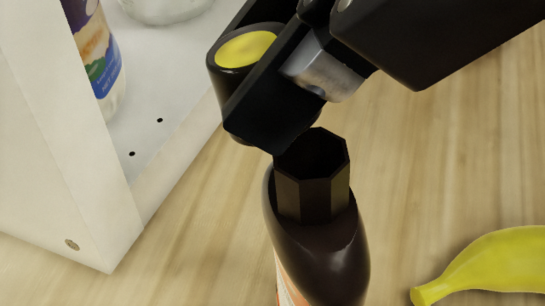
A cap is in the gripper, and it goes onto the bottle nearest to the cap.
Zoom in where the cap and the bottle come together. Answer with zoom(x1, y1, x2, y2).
zoom(130, 0, 380, 250)
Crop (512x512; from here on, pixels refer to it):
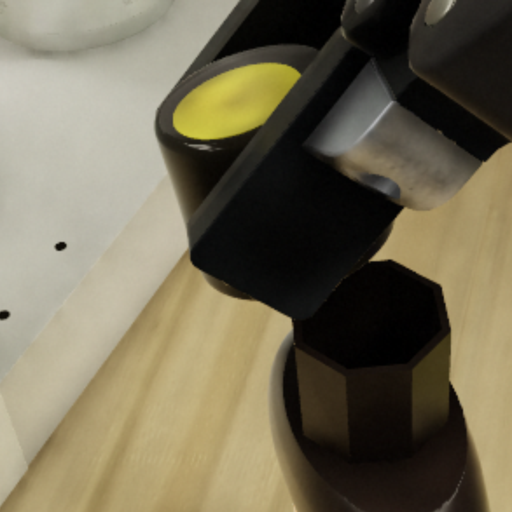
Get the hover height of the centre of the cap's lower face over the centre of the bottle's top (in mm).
12.2 mm
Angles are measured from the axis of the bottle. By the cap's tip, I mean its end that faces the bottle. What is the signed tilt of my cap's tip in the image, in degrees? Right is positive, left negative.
12.7°
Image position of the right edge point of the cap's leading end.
[396, 210]
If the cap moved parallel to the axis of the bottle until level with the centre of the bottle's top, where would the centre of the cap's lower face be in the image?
[301, 290]
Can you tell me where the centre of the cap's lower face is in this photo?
[296, 235]
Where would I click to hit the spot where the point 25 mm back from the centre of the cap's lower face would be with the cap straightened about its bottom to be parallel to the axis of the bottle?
[284, 105]
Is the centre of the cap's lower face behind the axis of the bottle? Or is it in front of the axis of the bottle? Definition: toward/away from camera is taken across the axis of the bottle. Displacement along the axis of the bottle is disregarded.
behind
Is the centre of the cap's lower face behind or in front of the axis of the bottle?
behind
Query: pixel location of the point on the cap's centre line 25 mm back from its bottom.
[246, 98]
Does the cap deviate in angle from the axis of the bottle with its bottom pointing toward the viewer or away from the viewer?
toward
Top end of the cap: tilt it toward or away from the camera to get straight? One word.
toward
